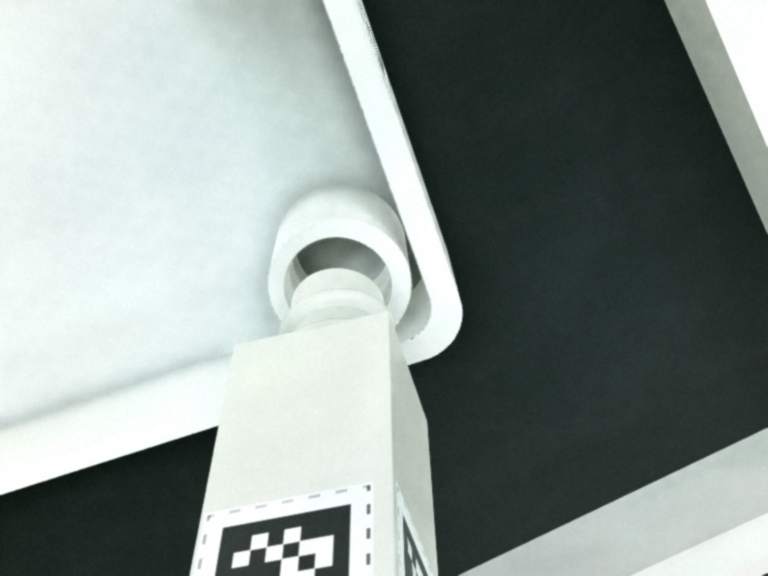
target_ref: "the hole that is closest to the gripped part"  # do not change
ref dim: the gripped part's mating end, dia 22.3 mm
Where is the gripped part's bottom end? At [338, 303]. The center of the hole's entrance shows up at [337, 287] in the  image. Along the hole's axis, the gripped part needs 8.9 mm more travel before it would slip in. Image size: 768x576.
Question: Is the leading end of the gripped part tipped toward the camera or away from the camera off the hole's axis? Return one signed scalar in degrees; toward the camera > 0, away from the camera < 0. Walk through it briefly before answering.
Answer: Leading end at [338, 303]
50 mm back along its center line: [329, 482]
If it were straight, that would be at [333, 433]
The difference has a component of 53.5 px away from the camera
At about 4.93 px/mm, that's 53.5 / 4.93 = 10.9 mm
Its back end leans asin(10.9 / 50) = 13° that way, so its leading end points toward the camera
=> 13
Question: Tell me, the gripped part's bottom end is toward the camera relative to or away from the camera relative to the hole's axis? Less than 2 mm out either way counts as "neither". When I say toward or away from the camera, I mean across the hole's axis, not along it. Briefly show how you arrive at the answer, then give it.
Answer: Leading end at [338, 303], hole at [337, 287]
Gap along the axis ≈ 8.9 mm
Pushed straight in, it lands at [339, 286]
Its miss has a component of 0.7 px toward the camera
Scale that way ≈ 4.0 px/mm
Offset = 0.7 / 4.0 = 0.2 mm
=> neither
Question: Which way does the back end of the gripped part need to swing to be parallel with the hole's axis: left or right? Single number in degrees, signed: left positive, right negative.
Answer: 0
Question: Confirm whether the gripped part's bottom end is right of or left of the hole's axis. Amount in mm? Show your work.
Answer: Leading end at [338, 303], hole at [337, 287]
Gap along the axis ≈ 8.9 mm
Pushed straight in, it lands at [339, 286]
Its miss has a component of 1.1 px right
Scale that way ≈ 4.4 px/mm
Offset = 1.1 / 4.4 = 0.2 mm
=> Right, 0.2 mm
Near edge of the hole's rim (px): [339, 236]
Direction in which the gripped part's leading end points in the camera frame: [-0.01, -0.60, 0.80]
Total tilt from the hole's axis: 13 degrees
